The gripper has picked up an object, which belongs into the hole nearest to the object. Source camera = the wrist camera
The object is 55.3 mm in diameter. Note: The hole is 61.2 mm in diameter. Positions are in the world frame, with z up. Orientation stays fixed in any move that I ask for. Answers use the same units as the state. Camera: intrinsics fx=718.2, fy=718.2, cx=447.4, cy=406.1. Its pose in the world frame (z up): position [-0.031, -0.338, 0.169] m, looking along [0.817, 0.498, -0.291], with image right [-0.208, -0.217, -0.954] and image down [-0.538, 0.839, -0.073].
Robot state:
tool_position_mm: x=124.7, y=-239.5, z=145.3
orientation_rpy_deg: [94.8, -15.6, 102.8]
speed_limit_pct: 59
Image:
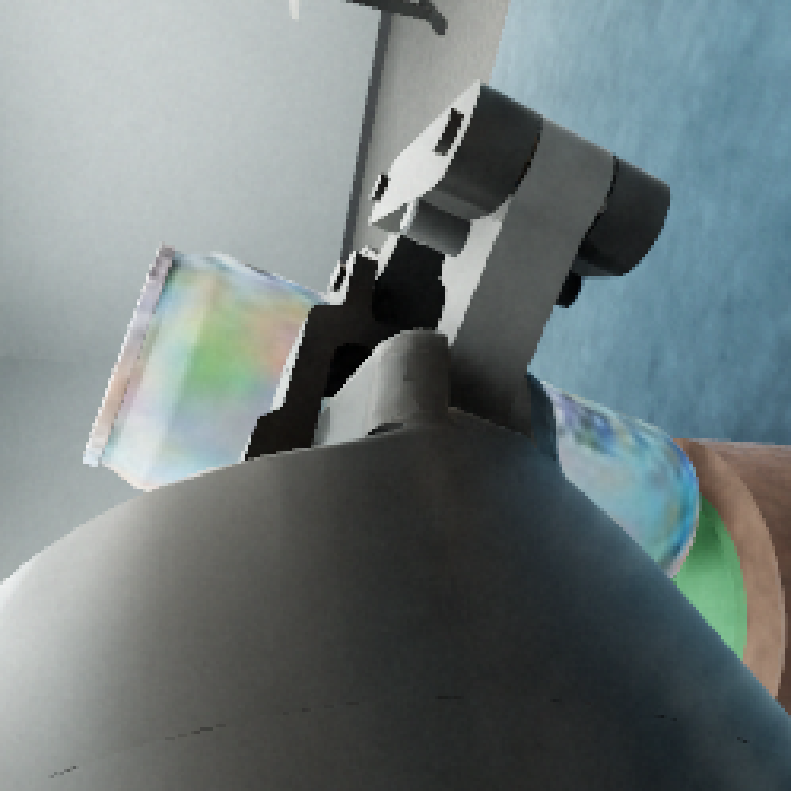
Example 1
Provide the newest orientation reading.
[94.8, -15.6, 102.8]
